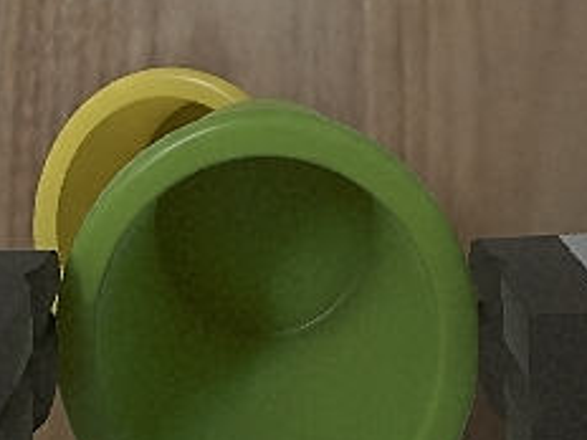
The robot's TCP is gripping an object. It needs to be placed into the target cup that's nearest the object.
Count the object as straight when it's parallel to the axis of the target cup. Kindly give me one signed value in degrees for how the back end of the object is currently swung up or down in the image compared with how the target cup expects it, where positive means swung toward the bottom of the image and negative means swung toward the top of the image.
+8.7°
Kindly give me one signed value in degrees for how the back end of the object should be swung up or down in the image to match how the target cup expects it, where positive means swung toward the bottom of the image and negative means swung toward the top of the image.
-8.7°
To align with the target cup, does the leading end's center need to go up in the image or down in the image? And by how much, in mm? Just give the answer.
down, 4 mm
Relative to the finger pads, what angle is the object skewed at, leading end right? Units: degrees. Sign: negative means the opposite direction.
0.9
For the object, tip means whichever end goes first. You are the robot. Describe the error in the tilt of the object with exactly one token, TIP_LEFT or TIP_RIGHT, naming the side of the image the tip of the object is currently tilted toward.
TIP_LEFT
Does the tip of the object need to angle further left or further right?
Further right
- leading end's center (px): (264, 215)
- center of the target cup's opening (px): (161, 222)
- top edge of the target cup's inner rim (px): (165, 96)
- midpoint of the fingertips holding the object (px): (265, 294)
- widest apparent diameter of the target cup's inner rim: 265 px
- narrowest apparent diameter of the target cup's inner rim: 221 px
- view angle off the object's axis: 20.8 degrees
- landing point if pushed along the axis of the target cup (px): (272, 207)
